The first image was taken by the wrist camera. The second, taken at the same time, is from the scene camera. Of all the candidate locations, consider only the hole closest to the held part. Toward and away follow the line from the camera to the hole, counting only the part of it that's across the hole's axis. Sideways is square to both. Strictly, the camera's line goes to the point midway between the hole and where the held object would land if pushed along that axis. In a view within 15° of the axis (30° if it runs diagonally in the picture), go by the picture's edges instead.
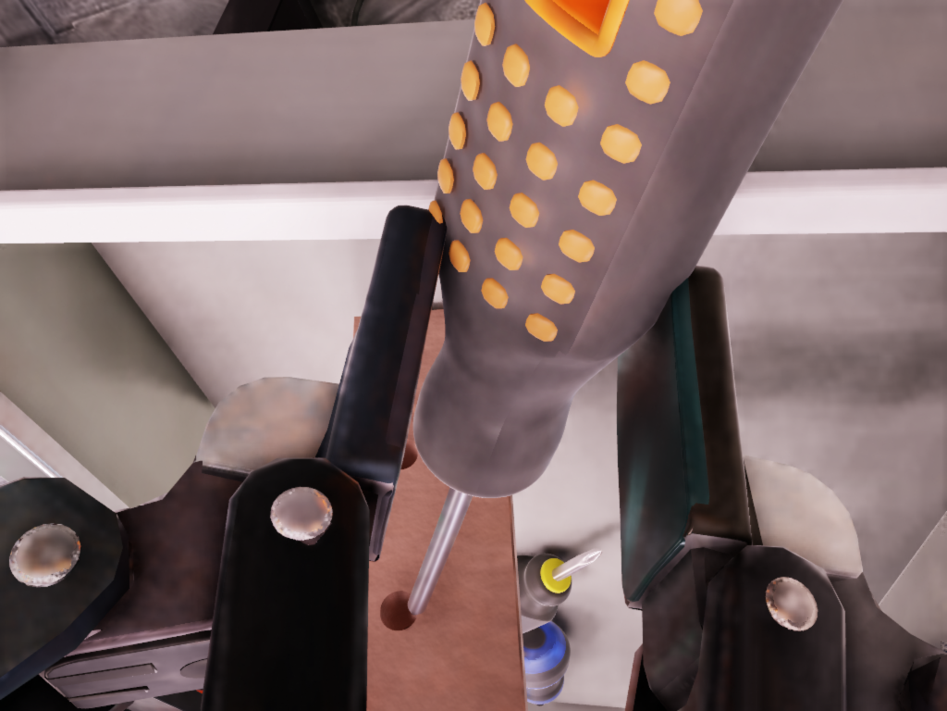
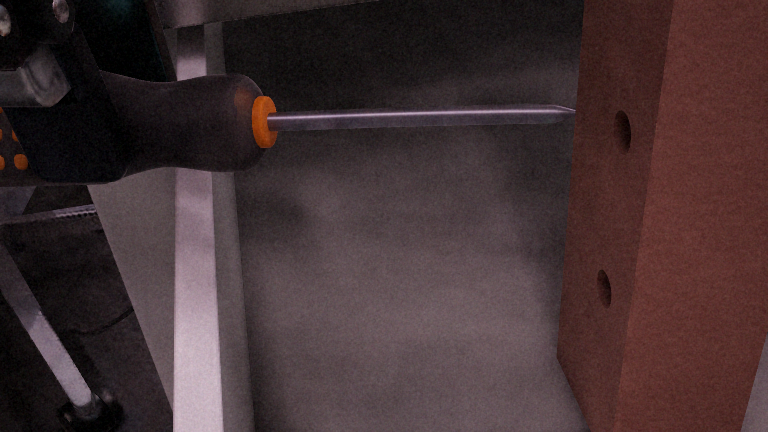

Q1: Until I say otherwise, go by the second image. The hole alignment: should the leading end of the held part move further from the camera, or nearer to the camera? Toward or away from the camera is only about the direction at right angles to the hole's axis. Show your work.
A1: The second image: leading end at (575, 112), hole at (622, 132)
The first image: leading end at (414, 612), hole at (399, 610)
Let g be the gap along the axis, d the offset away from the second image's camera, and s the offset downward in the second image
s ≈ -5.5 mm
In the second image it looks 9.3 mm out along the axis: 0.93 g + 0.37 d + 0.01 s = 9.3
In the first image it looks 2.9 mm across the axis (right is positive): 1.0 d - 0.03 s = 2.9
Solving: g = 9.0 mm, d = 2.7 mm
So: nearer
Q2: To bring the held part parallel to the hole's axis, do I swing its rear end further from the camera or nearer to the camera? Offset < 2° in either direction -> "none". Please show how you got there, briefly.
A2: If it were straight, the held part would be seen about 71° from end-on
It's seen about 88° from end-on
Its rear end leans 88 - 71 = 17° further from the camera, so its leading end points nearer to the camera
So: nearer
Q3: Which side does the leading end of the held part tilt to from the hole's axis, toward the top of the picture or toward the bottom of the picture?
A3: down
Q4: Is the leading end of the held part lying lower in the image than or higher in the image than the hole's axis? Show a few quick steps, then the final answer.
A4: Leading end at (575, 112), hole at (622, 132)
Gap along the axis ≈ 8.9 mm
Pushed straight in, it lands at (615, 107)
Its miss has a component of 25.5 px toward the top of the picture
Scale that way ≈ 4.64 px/mm
Offset = 25.5 / 4.64 = 5.5 mm
So: higher
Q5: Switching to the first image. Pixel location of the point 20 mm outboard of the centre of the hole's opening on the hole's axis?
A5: (384, 581)
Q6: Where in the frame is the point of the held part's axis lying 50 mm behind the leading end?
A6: (454, 507)
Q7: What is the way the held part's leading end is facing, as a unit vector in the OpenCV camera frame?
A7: [-0.20, 0.62, 0.76]
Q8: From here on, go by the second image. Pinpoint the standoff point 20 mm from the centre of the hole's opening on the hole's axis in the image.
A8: (531, 143)
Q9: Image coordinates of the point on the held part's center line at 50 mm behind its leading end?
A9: (351, 121)
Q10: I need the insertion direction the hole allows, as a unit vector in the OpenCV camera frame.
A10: [0.99, -0.12, 0.08]
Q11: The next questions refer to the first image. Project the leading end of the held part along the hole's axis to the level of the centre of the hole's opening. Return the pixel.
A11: (419, 624)
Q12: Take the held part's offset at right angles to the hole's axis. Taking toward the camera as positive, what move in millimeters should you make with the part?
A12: -5.3 mm
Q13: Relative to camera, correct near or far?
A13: Far
